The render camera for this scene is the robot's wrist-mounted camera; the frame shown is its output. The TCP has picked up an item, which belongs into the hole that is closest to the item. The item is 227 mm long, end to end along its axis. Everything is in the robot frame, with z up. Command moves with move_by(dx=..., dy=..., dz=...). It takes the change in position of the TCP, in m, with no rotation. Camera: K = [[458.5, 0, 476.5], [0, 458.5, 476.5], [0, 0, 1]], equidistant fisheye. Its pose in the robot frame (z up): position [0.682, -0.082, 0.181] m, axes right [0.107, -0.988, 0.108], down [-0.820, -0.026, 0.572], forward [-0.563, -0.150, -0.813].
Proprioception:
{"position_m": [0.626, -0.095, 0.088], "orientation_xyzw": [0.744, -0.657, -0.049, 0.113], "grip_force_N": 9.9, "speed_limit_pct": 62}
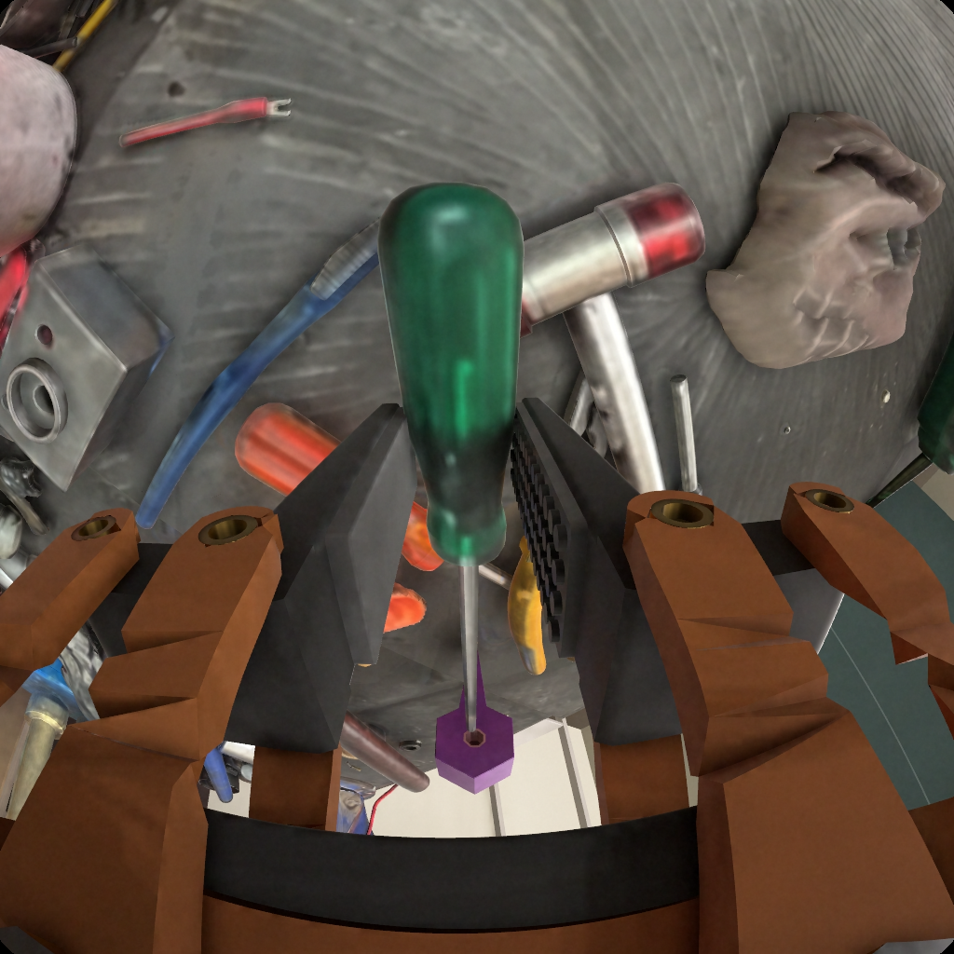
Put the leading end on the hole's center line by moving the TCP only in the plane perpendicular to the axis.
move_by(dx=0.000, dy=-0.001, dz=0.002)
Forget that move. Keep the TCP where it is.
move_by(dx=0.000, dy=0.000, dz=0.000)
